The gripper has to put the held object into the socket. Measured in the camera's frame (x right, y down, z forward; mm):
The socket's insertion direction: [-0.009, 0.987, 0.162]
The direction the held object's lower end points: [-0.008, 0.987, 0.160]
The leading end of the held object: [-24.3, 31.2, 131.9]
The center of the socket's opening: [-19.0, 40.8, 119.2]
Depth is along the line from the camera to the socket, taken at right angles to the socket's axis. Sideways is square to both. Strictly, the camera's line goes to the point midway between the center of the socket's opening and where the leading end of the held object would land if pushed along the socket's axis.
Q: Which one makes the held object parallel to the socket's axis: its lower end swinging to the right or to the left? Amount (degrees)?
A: 0°
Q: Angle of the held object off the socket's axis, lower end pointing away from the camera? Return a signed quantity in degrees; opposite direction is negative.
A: 0
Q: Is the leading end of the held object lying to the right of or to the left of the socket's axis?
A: left
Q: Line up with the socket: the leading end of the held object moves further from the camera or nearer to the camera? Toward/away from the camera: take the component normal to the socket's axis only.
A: nearer
